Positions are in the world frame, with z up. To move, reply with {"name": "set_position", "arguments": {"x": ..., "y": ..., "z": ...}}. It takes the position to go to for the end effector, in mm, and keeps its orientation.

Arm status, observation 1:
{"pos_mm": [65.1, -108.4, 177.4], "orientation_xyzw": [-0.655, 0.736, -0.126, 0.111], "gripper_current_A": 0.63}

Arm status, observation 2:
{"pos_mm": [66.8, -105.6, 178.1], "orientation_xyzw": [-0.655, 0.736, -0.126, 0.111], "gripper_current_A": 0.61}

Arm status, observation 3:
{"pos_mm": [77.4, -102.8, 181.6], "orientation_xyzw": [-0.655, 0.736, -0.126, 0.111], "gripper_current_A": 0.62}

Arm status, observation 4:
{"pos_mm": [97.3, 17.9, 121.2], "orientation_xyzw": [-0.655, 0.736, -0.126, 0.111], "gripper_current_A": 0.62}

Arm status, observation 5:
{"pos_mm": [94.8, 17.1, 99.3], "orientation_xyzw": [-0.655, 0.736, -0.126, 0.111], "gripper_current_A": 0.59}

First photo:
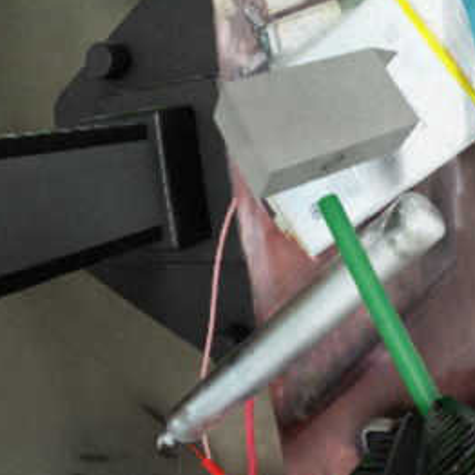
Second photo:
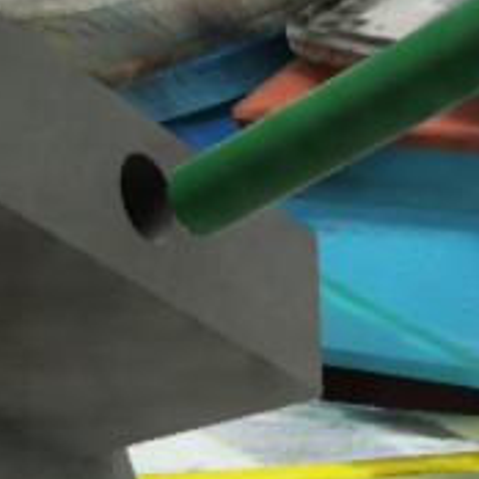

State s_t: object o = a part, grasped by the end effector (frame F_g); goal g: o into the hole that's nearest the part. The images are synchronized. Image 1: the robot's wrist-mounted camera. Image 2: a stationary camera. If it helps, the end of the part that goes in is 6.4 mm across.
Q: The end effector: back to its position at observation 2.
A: {"name": "set_position", "arguments": {"x": 66.8, "y": -105.6, "z": 178.1}}
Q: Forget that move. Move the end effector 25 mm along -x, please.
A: {"name": "set_position", "arguments": {"x": 69.8, "y": 17.1, "z": 99.3}}
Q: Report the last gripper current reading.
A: 0.59 A
